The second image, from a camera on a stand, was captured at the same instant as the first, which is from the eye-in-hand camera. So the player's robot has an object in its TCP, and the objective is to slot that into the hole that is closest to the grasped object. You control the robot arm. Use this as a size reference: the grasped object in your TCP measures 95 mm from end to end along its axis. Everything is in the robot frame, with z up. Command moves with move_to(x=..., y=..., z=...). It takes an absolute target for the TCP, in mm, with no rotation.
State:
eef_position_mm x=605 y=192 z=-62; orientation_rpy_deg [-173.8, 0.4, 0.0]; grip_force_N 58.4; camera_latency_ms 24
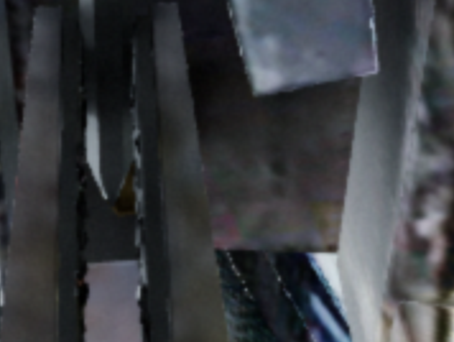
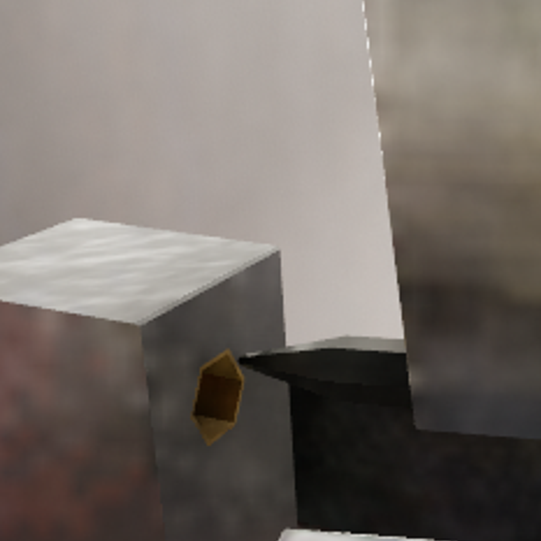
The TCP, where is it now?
x=605 y=192 z=-62
